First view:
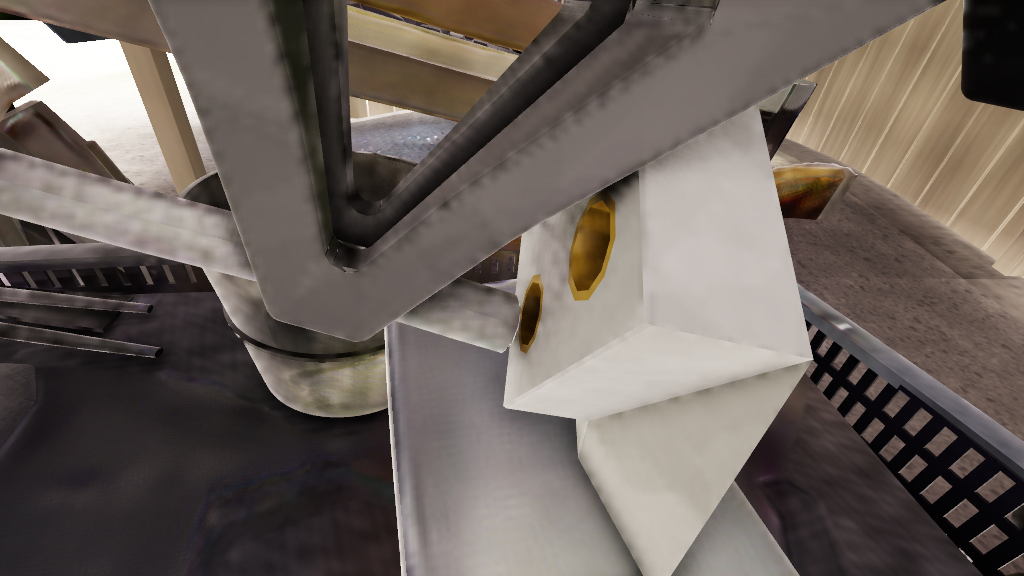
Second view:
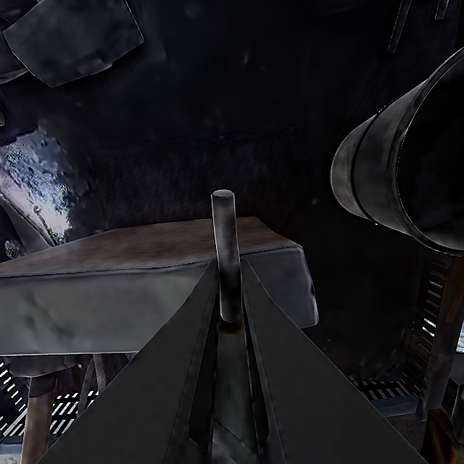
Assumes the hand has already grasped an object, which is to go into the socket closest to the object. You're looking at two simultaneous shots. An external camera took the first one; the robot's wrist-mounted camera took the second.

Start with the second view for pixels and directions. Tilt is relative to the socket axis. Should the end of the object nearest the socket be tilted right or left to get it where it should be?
left
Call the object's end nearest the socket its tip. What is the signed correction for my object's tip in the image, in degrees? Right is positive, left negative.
-4°
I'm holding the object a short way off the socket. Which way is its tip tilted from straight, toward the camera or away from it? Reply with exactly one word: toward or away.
away
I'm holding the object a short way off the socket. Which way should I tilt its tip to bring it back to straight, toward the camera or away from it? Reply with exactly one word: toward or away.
toward
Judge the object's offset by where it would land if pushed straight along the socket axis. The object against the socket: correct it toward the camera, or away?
toward the camera
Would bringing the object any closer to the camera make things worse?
No
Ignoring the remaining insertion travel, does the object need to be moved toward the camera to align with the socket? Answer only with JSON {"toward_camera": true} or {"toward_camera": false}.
{"toward_camera": true}
